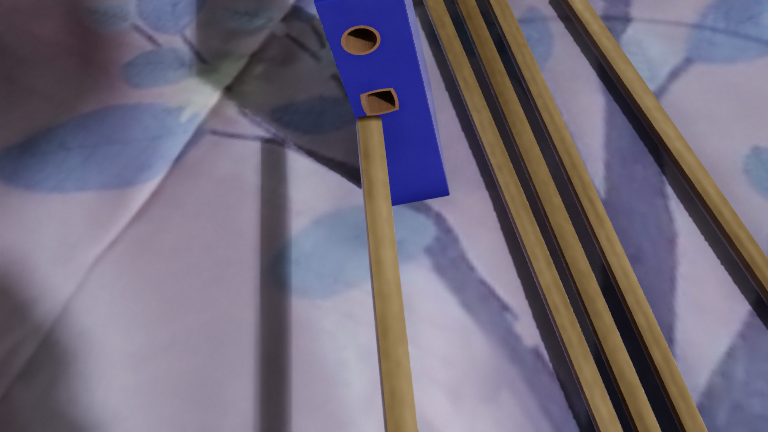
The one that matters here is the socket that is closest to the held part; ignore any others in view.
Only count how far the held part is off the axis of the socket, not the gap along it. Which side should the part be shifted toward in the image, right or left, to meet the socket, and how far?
Right, 3 mm
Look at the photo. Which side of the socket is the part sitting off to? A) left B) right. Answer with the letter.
A
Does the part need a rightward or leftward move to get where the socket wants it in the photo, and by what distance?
Rightward, 3 mm
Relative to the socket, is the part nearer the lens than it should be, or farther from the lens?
Nearer
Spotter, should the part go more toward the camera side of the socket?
No
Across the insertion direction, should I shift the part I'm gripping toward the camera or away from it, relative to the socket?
I should shift it away from the camera.
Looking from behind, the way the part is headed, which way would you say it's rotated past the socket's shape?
Clockwise.
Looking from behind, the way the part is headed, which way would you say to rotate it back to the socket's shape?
Counterclockwise.
